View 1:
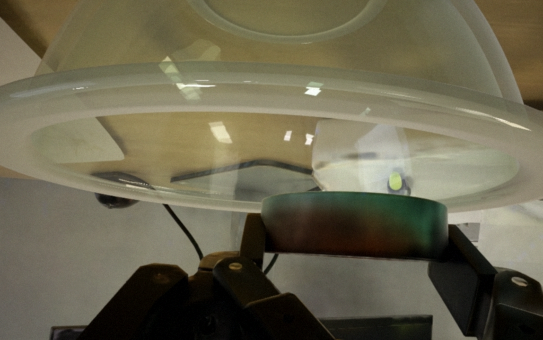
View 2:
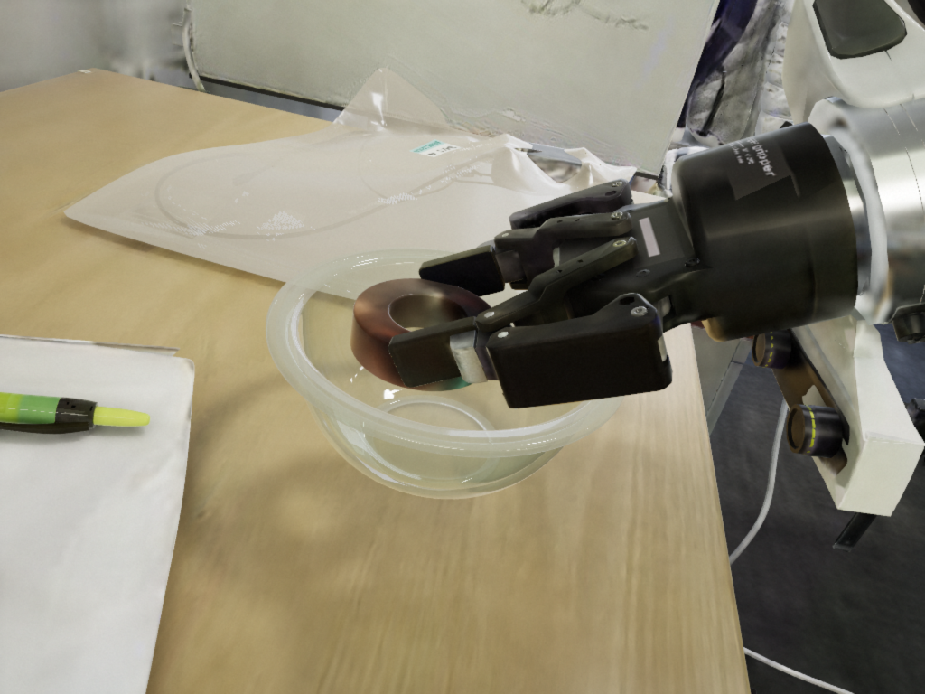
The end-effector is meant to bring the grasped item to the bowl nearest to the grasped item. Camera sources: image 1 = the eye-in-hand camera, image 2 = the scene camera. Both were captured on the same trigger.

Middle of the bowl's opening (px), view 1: [272, 189]
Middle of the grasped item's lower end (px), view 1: [351, 204]
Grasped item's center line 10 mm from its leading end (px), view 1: [350, 232]
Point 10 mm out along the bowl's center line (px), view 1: [270, 218]
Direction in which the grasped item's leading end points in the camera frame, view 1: [0.06, -0.98, 0.20]
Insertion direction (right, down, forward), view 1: [0.06, -0.98, 0.20]
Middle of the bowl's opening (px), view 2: [452, 325]
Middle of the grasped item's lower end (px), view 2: [422, 348]
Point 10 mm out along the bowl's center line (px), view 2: [455, 308]
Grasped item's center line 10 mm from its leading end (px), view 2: [425, 330]
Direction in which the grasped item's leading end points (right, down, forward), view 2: [-0.16, 0.83, 0.54]
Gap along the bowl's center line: 2 mm
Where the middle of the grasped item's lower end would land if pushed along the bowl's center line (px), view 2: [421, 352]
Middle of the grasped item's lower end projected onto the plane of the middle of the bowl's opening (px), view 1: [351, 198]
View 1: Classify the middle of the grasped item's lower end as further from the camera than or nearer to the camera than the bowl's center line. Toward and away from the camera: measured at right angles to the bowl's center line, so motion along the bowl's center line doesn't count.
Further
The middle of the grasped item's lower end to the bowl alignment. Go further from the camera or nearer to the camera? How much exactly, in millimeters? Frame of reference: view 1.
13 mm nearer
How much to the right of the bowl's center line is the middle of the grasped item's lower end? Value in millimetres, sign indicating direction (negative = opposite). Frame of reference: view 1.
28
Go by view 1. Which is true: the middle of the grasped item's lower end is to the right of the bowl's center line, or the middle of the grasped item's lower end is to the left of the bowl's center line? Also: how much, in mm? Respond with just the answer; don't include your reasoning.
28 mm right
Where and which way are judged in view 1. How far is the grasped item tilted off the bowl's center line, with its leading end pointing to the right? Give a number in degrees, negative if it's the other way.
0
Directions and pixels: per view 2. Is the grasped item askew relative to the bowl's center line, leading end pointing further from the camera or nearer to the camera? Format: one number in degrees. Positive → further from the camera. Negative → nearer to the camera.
0
